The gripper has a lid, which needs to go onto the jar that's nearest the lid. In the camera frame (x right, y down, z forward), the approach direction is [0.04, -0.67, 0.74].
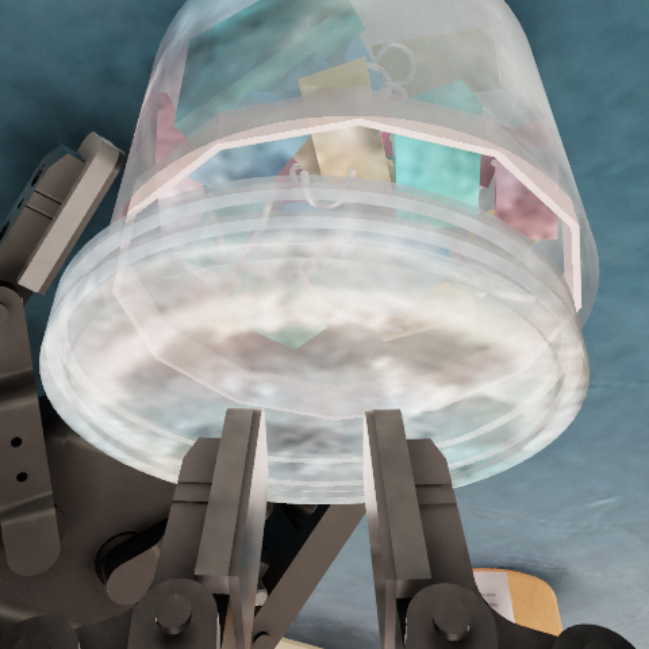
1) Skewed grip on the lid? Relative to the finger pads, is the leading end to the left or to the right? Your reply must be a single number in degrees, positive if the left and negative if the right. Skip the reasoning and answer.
0
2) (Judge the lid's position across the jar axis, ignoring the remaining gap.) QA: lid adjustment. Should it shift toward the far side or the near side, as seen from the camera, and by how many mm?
Near side, 6.9 mm
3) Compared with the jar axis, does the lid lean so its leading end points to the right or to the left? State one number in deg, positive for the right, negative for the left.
0
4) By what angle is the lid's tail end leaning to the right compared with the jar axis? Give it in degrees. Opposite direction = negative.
0
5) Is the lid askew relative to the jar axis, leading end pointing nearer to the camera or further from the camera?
Nearer
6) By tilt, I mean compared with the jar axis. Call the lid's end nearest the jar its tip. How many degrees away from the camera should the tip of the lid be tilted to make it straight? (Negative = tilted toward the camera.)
4°
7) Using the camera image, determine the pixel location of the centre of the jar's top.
(348, 297)
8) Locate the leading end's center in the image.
(311, 346)
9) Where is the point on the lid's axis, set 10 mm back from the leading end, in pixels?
(310, 392)
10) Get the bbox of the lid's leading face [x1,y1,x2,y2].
[54, 174, 575, 453]
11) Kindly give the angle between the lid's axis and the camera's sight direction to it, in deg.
60
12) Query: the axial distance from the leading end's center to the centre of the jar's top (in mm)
6.9
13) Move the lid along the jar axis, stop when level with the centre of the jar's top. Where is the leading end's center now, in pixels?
(311, 318)
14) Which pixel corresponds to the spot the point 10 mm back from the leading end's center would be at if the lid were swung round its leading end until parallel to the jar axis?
(310, 390)
